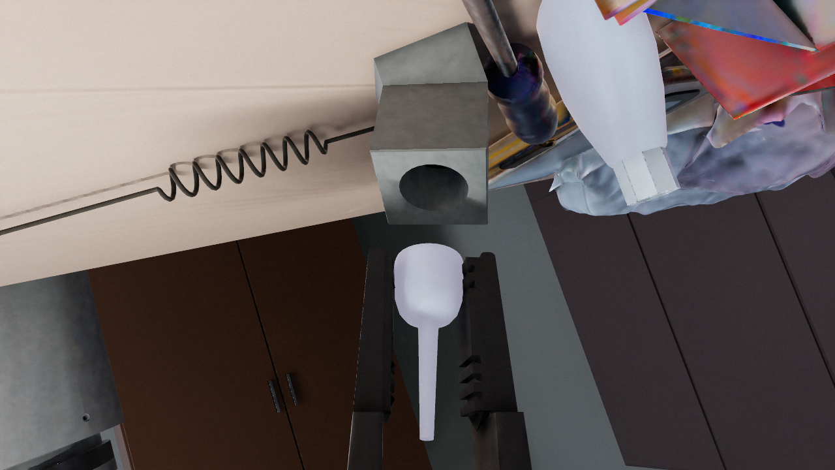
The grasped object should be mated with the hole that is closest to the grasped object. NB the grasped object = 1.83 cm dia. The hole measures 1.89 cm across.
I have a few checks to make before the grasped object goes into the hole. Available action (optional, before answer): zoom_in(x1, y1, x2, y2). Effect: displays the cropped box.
zoom_in(300, 20, 750, 470)
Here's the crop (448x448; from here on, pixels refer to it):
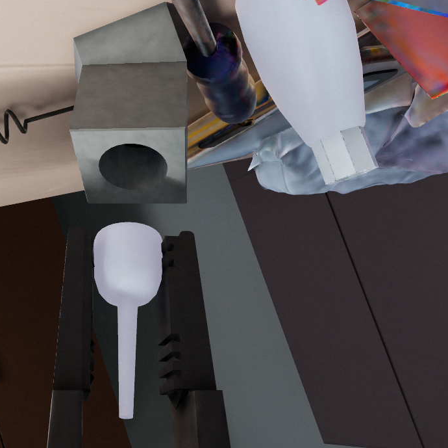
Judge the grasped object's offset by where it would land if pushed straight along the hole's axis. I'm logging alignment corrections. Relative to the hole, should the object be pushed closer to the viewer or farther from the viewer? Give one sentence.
It should be pushed closer to the viewer.
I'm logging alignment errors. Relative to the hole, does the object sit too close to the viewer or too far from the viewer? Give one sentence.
It sits too far from the viewer.
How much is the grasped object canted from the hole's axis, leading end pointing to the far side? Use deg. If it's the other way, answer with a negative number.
-2
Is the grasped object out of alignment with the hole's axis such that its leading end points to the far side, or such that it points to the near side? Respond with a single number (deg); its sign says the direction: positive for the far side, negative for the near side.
-2
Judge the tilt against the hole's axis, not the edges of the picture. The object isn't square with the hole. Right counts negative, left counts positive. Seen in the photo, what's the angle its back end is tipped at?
-4°
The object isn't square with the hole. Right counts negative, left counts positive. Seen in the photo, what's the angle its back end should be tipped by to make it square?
4°
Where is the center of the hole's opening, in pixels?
(133, 168)
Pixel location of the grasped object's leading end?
(128, 240)
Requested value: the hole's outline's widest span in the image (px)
69 px
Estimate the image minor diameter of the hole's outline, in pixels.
46 px
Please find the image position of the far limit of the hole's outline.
(131, 189)
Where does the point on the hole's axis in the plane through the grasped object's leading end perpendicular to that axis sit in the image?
(127, 222)
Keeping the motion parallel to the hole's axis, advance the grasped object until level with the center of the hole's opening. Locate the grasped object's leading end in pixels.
(133, 187)
